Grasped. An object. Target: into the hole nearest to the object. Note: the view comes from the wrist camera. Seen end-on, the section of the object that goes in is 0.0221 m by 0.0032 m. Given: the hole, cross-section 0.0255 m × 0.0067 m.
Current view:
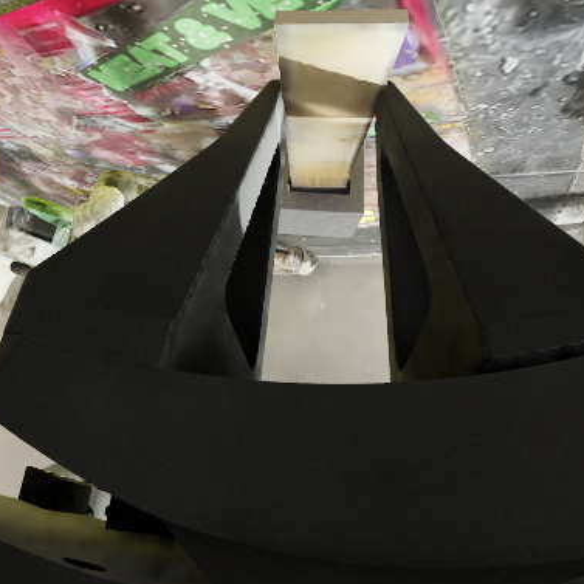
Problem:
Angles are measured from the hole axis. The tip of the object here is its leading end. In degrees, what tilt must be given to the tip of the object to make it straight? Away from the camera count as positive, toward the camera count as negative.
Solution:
-6°
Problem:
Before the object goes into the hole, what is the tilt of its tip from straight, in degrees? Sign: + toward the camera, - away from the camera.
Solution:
-6°
